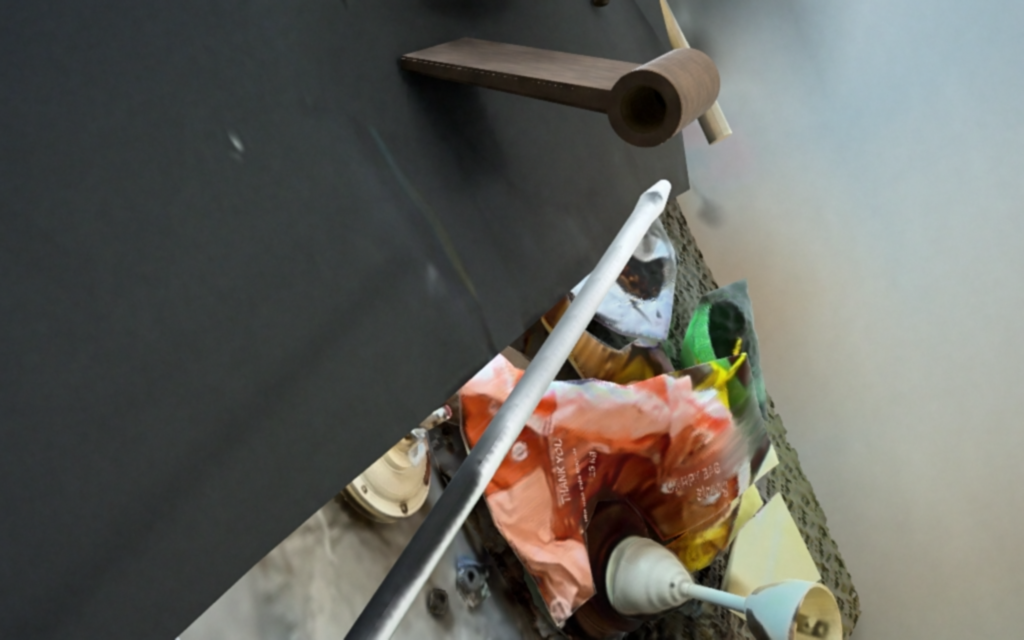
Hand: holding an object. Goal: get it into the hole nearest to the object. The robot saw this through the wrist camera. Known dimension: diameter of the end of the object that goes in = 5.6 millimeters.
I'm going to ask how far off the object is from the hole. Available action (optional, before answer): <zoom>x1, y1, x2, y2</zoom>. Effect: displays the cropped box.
<zoom>560, 90, 790, 320</zoom>
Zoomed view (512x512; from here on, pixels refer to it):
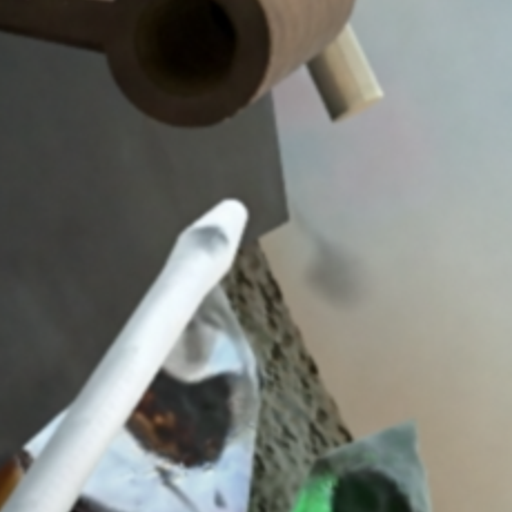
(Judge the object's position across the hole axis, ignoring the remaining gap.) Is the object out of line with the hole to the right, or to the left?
right
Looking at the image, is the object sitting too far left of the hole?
No
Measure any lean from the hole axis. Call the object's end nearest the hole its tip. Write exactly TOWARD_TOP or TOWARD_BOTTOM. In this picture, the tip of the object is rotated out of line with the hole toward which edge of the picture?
TOWARD_TOP
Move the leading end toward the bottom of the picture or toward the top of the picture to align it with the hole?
Up
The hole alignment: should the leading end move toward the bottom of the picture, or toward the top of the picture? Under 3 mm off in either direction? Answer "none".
Up
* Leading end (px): (231, 214)
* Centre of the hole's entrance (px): (186, 42)
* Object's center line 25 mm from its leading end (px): (172, 306)
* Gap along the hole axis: 23.3 mm
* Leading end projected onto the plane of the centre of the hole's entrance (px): (288, 165)
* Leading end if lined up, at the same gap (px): (121, 82)
